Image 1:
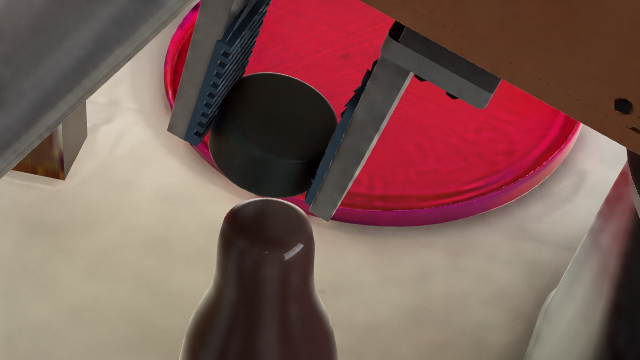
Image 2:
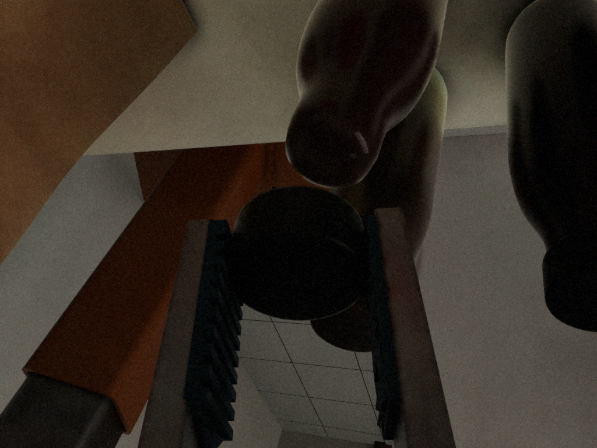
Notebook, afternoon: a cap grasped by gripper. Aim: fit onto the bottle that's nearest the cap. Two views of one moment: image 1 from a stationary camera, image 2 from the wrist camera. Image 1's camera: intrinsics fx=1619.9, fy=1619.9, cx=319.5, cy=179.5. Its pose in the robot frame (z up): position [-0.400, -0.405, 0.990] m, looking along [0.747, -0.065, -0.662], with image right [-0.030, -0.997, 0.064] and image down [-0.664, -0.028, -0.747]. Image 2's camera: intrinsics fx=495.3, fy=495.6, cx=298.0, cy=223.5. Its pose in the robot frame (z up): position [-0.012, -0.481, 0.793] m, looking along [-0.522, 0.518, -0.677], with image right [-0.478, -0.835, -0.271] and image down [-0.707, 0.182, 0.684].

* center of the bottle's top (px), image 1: [267, 222]
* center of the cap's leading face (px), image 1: [266, 153]
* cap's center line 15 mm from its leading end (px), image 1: [281, 114]
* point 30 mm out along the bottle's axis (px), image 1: [272, 138]
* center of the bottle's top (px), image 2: [325, 158]
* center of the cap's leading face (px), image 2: [299, 233]
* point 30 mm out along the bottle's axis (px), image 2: [296, 234]
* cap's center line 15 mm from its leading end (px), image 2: [296, 282]
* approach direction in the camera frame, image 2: [0.27, -0.68, 0.68]
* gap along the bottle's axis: 27 mm
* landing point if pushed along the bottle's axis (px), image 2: [325, 166]
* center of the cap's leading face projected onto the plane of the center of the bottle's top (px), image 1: [262, 227]

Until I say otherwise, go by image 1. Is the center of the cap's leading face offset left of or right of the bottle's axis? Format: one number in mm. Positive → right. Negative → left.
-1

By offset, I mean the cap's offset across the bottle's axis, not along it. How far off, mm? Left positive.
1 mm

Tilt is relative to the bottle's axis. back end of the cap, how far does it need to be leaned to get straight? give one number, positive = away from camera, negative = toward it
+6°

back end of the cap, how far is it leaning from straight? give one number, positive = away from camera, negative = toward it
-6°

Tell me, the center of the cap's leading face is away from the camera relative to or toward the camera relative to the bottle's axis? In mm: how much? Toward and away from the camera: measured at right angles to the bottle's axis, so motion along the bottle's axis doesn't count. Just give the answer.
toward, 2 mm

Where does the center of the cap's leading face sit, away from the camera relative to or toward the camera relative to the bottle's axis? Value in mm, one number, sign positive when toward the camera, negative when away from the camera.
2

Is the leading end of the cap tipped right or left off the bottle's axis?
left

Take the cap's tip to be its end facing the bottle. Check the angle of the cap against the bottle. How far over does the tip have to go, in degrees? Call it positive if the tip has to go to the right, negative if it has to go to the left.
+13°
